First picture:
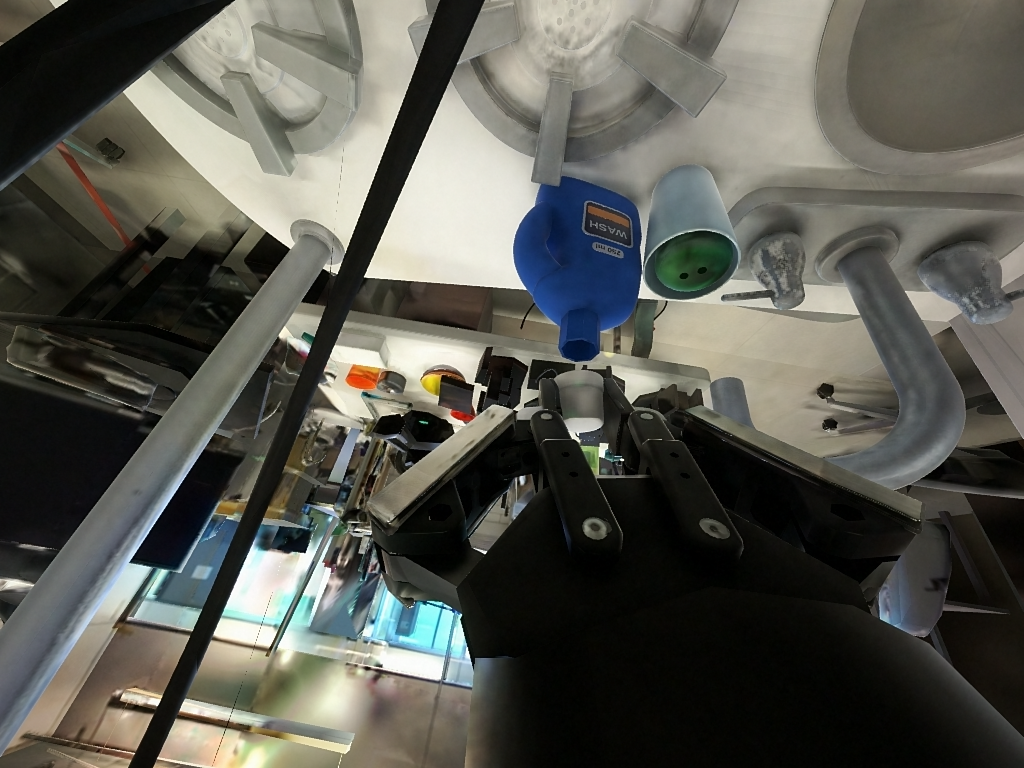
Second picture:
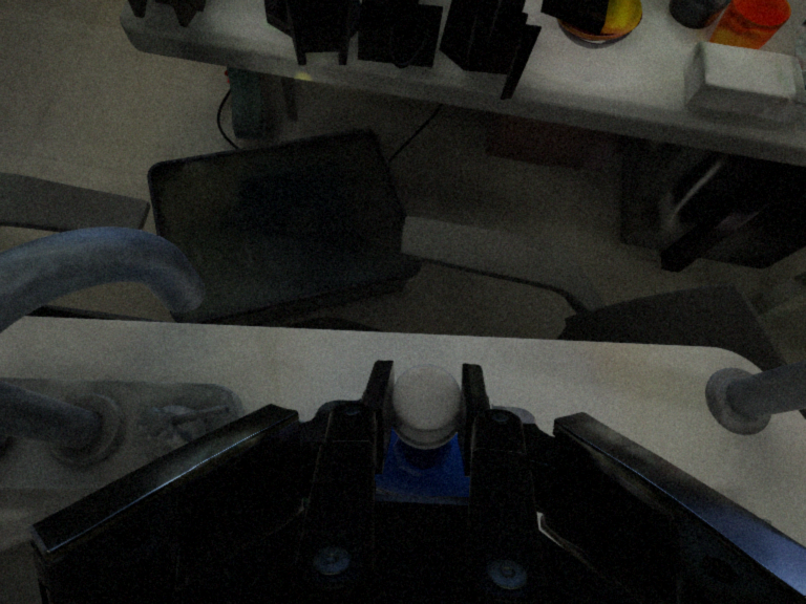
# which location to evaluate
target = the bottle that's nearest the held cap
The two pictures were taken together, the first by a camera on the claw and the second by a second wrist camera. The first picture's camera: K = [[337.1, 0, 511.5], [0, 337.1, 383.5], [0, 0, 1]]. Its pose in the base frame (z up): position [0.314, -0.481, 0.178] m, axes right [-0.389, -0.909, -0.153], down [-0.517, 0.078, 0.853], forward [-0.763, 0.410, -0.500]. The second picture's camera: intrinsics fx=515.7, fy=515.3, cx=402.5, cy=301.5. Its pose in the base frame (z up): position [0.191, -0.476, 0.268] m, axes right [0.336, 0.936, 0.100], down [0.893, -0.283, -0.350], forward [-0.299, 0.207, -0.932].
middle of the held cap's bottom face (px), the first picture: x=577, y=382
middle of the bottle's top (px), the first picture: x=578, y=350
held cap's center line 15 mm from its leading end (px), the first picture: x=579, y=409
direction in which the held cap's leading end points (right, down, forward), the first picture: [0.02, -0.89, 0.46]
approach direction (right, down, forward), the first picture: [0.15, -0.85, 0.50]
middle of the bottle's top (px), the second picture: x=424, y=445
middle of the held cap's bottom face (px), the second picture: x=425, y=412
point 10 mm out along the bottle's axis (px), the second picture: x=428, y=442
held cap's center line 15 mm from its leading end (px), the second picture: x=426, y=402
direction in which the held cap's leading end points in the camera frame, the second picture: [0.03, 0.40, 0.91]
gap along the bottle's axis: 0.0121 m
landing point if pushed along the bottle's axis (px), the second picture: x=421, y=416
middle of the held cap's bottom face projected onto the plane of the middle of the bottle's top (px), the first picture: x=578, y=362

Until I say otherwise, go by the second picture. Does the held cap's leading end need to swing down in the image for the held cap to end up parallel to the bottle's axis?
no

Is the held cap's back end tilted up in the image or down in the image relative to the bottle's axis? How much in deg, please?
3.3° up

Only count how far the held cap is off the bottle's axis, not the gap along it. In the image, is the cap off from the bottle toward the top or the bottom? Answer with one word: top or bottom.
top

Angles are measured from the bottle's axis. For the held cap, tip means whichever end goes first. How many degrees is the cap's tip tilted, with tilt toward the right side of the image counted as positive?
7.5°

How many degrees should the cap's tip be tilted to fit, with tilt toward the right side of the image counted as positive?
-7.5°

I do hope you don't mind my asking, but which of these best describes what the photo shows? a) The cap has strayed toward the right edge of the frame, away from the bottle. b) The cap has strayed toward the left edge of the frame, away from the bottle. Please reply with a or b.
b
